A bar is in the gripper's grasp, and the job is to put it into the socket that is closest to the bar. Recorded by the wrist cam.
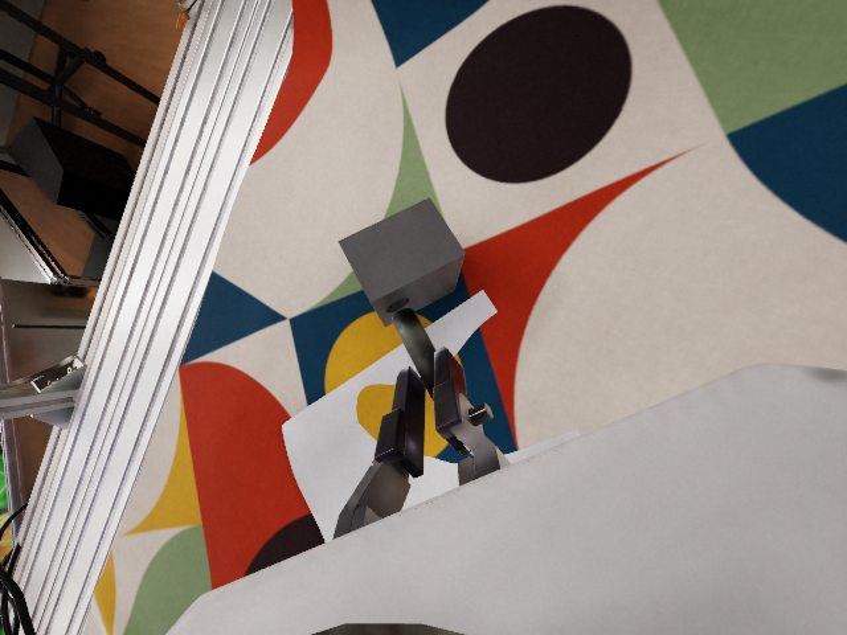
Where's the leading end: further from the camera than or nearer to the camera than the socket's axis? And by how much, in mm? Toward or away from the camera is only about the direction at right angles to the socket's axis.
Unclear from this view: probably between 7 mm nearer and 4 mm further. I'd look again from closer, or from another side.
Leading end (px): (400, 310)
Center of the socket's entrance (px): (397, 305)
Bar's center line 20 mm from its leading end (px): (415, 339)
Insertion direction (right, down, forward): [-0.48, -0.85, 0.22]
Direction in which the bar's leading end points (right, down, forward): [-0.47, -0.86, 0.20]
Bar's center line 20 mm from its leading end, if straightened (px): (415, 338)
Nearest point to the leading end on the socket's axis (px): (400, 309)
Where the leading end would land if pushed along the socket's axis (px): (397, 306)
